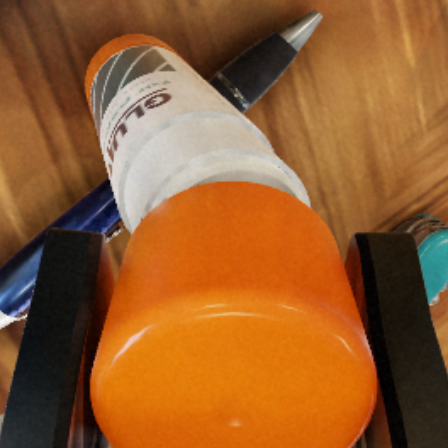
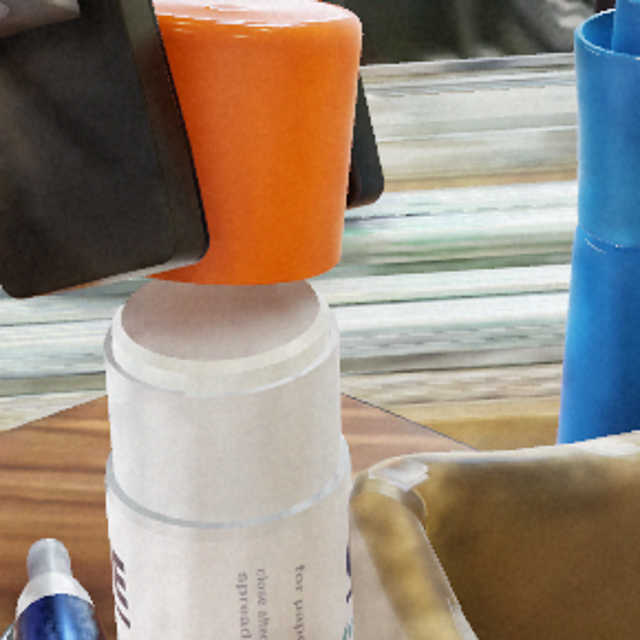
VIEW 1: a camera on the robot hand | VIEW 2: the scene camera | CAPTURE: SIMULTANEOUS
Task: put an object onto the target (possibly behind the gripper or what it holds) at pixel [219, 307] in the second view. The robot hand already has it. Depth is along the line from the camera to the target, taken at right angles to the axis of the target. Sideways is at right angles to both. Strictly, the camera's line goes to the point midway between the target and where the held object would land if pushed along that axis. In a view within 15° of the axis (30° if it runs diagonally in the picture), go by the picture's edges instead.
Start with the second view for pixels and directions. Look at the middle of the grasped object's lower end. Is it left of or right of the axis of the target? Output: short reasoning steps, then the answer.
Leading end at (207, 251), target at (219, 307)
Gap along the axis ≈ 5.3 mm
Pushed straight on, it lands at (210, 296)
Its miss has a component of 8.6 px left
Scale that way ≈ 9.57 px/mm
Offset = 8.6 / 9.57 = 0.9 mm
Answer: Left

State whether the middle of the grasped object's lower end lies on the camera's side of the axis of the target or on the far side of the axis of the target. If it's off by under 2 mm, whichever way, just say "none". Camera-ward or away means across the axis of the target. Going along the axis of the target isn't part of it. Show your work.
The second view: leading end at (207, 251), target at (219, 307)
The first view: leading end at (232, 278), target at (233, 243)
Let g be the gap along the axis, d the offset away from the second view's camera, and s the offset to the right in the second view
s ≈ -0.9 mm
In the second view it looks 5.9 mm out along the axis: 0.88 g + 0.48 d = 5.9
In the first view it looks -2.5 mm across the axis (right is positive): -1.0 d - 0.06 s = -2.5
Solving: g = 5.3 mm, d = 2.6 mm
Answer: Far side

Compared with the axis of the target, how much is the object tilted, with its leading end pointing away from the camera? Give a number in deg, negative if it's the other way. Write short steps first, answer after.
If it were straight, the object would be seen about 63° from end-on
It's seen about 76° from end-on
Its tail end leans 76 - 63 = 13° away from the camera, so its leading end points towards the camera
Answer: -13

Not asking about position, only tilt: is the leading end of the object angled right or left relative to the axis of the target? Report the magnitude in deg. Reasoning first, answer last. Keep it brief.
Leading end at (207, 251)
20 mm back along its center line: (220, 57)
If it were straight, that would be at (196, 70)
The difference has a component of 25.0 px right
At about 10.04 px/mm, that's 25.0 / 10.04 = 2.5 mm
Its tail end leans asin(2.5 / 20) = 7° that way, so its leading end points left
Answer: 7 deg left
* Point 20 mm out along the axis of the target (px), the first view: (287, 324)
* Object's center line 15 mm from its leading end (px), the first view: (237, 349)
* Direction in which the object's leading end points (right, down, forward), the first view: [-0.06, -0.24, 0.97]
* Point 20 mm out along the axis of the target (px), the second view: (209, 129)
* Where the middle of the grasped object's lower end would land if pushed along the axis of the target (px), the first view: (221, 259)

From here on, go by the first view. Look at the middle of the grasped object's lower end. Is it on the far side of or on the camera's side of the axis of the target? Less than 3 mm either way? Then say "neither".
neither

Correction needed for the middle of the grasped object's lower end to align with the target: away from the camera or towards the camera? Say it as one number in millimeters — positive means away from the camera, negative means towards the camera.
-1.1
